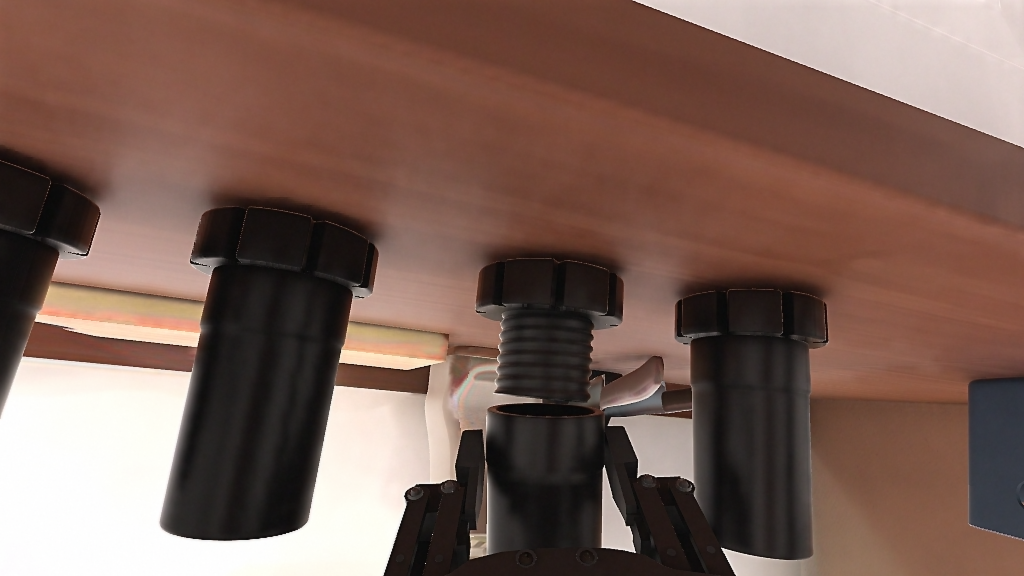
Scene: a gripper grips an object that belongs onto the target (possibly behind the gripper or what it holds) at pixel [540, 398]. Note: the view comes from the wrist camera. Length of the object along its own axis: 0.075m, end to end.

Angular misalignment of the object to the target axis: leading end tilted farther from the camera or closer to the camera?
Closer

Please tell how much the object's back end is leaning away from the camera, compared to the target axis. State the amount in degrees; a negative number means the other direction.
7

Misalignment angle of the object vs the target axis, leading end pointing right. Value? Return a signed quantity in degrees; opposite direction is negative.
-4

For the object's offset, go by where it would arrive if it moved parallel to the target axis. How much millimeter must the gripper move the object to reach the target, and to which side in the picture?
2.0 mm to the left

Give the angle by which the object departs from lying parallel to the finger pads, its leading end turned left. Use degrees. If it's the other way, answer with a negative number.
-2
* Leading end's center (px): (545, 409)
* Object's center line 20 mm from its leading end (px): (544, 465)
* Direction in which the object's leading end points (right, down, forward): [0.02, -0.99, 0.12]
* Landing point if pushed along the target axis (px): (545, 399)
